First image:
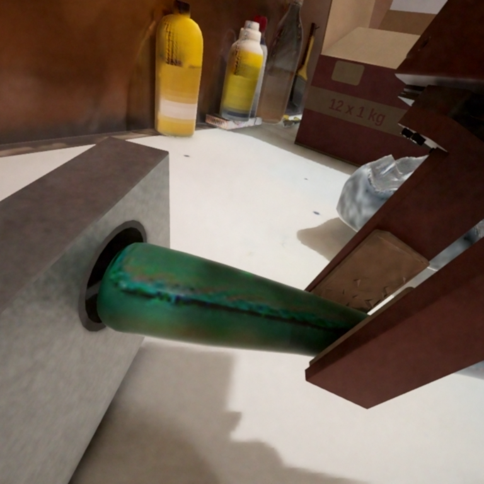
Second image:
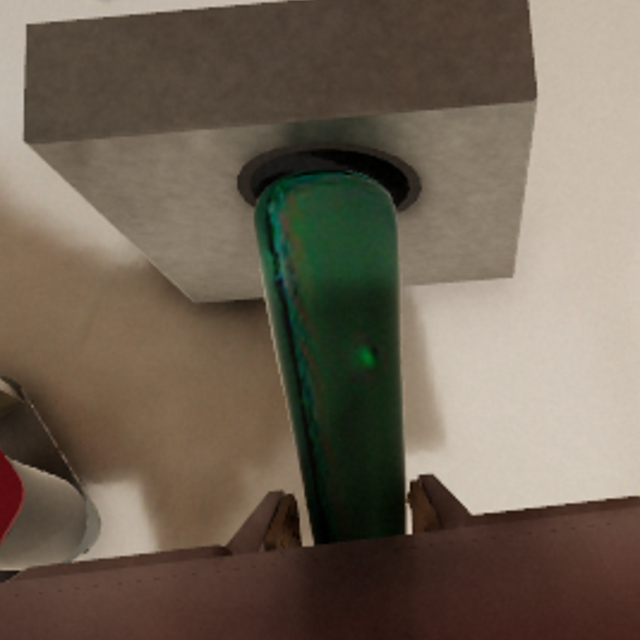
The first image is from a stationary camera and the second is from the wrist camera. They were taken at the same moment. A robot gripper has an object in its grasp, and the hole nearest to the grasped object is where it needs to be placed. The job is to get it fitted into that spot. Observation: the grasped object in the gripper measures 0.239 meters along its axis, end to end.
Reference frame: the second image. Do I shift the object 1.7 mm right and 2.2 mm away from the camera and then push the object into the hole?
No. That move goes the wrong way. Tilt the object's tail end 3° left, pivoting on its leading end. Move the object 1.7 mm right and 2.2 mm toward the camera. Then push it straight in.
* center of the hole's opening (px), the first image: [119, 272]
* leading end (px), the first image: [117, 280]
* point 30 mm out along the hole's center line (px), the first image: [203, 295]
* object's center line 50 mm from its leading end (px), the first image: [260, 312]
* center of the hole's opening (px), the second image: [331, 188]
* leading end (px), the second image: [323, 195]
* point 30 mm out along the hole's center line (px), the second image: [337, 316]
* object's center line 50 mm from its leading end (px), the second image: [347, 409]
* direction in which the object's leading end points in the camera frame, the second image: [-0.13, -0.98, 0.16]
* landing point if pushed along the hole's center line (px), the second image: [323, 193]
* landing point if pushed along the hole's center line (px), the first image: [116, 280]
